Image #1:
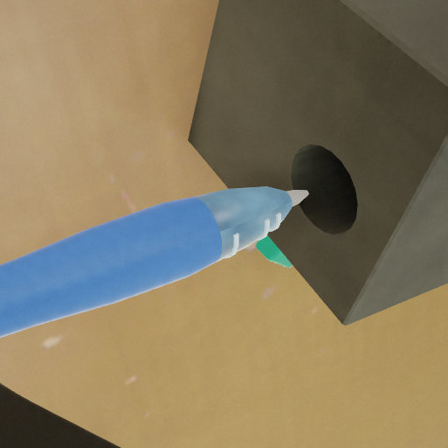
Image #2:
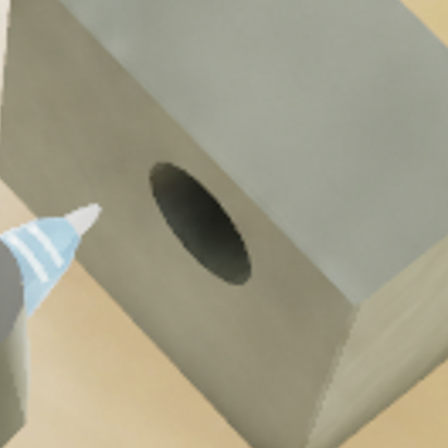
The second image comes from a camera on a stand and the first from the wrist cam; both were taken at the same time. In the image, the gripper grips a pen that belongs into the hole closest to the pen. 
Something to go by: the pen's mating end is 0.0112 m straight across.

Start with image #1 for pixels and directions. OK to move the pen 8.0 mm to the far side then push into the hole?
Yes. It's already straight, so go ahead.
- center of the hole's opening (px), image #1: (322, 189)
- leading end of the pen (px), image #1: (307, 192)
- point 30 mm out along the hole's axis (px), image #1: (168, 245)
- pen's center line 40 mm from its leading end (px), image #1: (75, 274)
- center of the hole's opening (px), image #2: (199, 223)
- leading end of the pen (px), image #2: (98, 207)
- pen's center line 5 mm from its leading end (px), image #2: (62, 235)
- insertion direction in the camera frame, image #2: [0.77, -0.58, 0.26]
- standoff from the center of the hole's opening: 8.5 mm
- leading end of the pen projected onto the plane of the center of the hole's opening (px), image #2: (159, 161)
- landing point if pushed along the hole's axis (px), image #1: (351, 176)
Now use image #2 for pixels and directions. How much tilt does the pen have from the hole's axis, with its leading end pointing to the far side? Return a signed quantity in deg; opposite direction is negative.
0
